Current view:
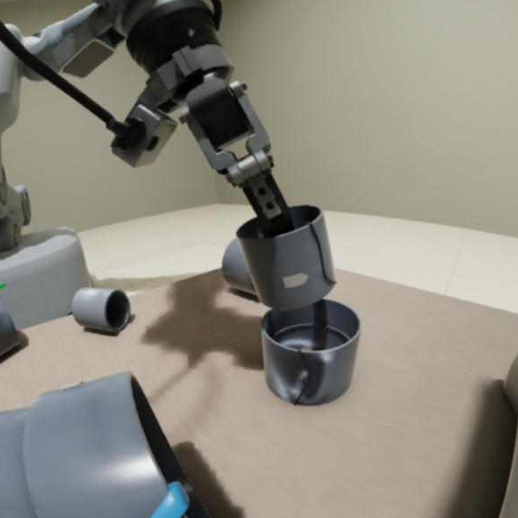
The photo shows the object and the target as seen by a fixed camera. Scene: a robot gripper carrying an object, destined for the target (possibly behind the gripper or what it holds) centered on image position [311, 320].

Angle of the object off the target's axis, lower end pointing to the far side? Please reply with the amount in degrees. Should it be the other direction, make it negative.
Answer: 8

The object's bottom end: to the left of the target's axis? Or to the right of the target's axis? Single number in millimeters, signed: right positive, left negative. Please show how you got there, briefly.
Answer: Lower end at (297, 285), target at (311, 320)
Gap along the axis ≈ 30.4 mm
Pushed straight in, it lands at (297, 315)
Its miss has a component of 14.1 px left
Scale that way ≈ 1.1 px/mm
Offset = 14.1 / 1.1 = 12.8 mm
Final answer: -12.8

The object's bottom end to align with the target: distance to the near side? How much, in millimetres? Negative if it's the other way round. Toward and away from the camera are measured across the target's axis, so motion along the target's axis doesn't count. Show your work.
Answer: Lower end at (297, 285), target at (311, 320)
Gap along the axis ≈ 30.4 mm
Pushed straight in, it lands at (297, 315)
Its miss has a component of 5.1 px to the far side
Scale that way ≈ 0.58 px/mm
Offset = 5.1 / 0.58 = 8.8 mm
Final answer: 8.8

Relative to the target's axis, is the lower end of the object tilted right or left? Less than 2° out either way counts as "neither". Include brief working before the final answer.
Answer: Lower end at (297, 285)
30 mm back along its center line: (289, 255)
If it were straight, that would be at (296, 252)
The difference has a component of 7.4 px left
At about 1.21 px/mm, that's 7.4 / 1.21 = 6.1 mm
Its top leans asin(6.1 / 30) = 12° that way, so its lower end points right
Final answer: right
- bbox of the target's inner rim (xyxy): [263, 298, 359, 350]
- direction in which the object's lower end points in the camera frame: [0.29, 0.88, 0.38]
